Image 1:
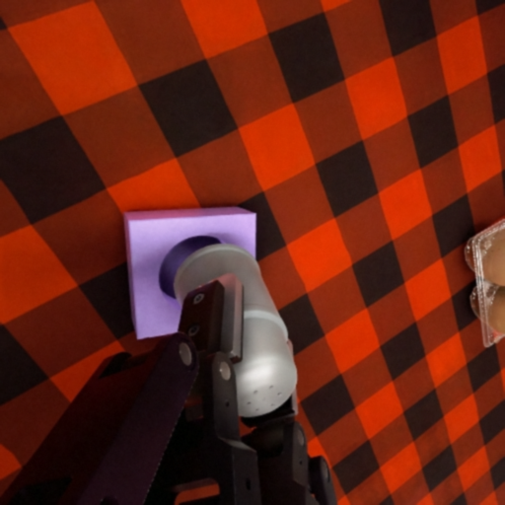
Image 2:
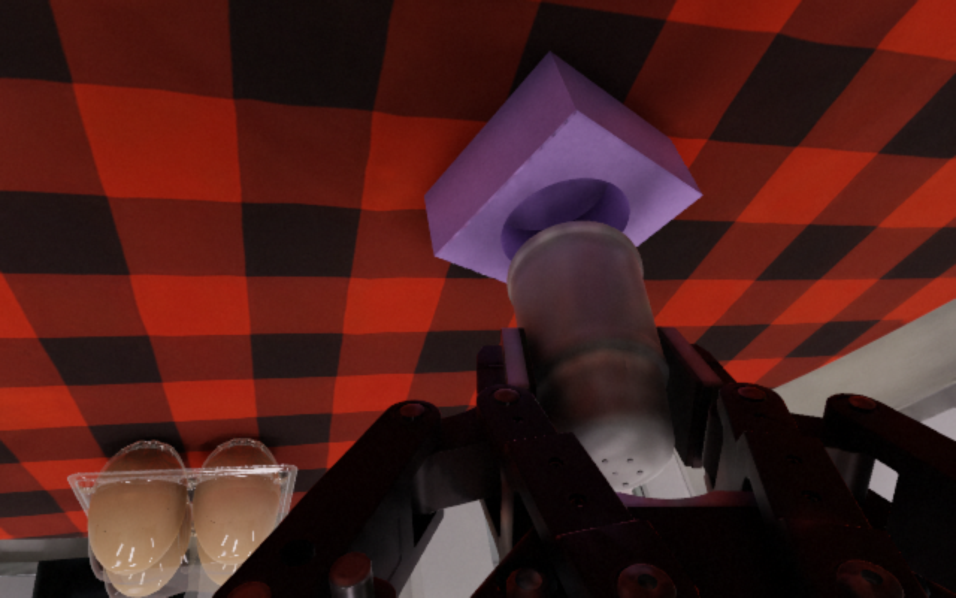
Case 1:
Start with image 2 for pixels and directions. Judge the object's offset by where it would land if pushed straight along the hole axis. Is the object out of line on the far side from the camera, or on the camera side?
On the far side from the camera, 3.8 mm.
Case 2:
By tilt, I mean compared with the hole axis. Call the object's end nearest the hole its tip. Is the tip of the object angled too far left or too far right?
Too far right
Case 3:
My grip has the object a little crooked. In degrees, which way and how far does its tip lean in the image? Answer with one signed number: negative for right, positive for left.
-4°
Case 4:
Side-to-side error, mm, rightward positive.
-2.6 mm
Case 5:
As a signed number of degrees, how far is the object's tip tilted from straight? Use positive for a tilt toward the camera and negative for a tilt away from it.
-16°
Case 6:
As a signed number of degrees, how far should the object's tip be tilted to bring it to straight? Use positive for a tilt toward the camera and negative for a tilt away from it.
+16°
